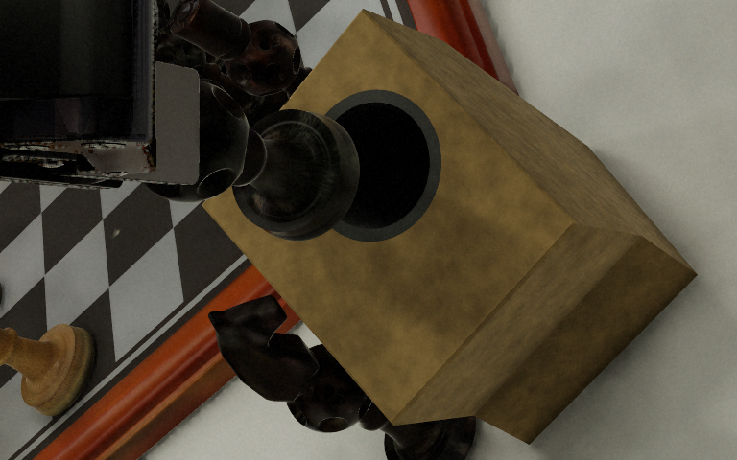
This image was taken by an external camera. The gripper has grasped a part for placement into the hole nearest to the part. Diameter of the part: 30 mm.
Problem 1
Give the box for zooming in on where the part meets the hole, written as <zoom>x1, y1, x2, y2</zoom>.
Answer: <zoom>130, 0, 540, 410</zoom>
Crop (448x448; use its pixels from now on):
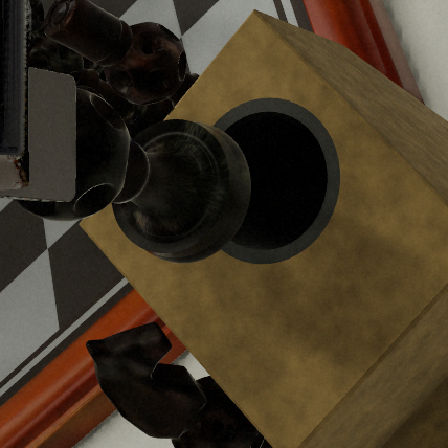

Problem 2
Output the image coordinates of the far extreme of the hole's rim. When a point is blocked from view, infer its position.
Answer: [204, 169]

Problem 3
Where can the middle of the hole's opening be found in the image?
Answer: [264, 180]

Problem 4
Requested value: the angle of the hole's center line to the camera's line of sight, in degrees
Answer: 28

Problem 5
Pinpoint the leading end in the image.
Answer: [190, 193]

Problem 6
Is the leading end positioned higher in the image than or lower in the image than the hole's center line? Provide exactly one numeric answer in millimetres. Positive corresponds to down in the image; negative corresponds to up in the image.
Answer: +5.9

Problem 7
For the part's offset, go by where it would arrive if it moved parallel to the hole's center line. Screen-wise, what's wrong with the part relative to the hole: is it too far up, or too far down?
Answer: It's too far down on the screen.

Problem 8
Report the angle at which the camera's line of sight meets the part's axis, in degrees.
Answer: 31

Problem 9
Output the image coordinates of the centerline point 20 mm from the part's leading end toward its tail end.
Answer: [141, 175]

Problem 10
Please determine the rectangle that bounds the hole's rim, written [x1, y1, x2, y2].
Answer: [203, 112, 327, 250]

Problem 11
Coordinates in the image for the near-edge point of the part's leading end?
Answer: [251, 205]

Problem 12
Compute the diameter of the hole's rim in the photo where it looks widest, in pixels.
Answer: 139

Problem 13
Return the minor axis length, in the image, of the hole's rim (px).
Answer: 123

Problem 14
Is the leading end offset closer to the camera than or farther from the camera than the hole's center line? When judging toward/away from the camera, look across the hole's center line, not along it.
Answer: farther

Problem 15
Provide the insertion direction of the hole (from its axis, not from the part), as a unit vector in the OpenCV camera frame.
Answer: [0.46, 0.06, 0.89]

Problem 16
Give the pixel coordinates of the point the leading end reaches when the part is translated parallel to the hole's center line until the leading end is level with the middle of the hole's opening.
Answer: [251, 204]

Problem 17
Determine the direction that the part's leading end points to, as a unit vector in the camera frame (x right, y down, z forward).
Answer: [0.45, 0.15, 0.88]

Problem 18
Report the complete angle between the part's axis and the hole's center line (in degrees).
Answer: 5
